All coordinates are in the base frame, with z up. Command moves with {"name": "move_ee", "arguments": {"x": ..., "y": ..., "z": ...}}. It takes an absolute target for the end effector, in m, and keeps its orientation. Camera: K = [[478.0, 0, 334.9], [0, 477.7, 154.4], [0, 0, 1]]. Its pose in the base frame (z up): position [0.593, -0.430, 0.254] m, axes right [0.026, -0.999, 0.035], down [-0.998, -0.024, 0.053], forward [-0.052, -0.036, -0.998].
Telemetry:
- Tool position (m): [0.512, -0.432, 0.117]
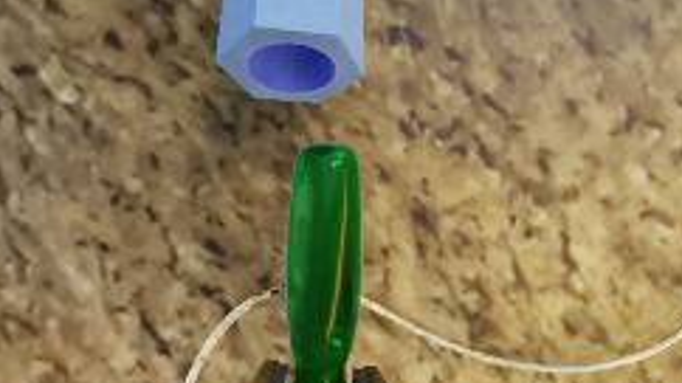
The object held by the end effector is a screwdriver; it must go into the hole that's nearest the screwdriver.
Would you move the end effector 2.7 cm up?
{"name": "move_ee", "arguments": {"x": 0.512, "y": -0.432, "z": 0.144}}
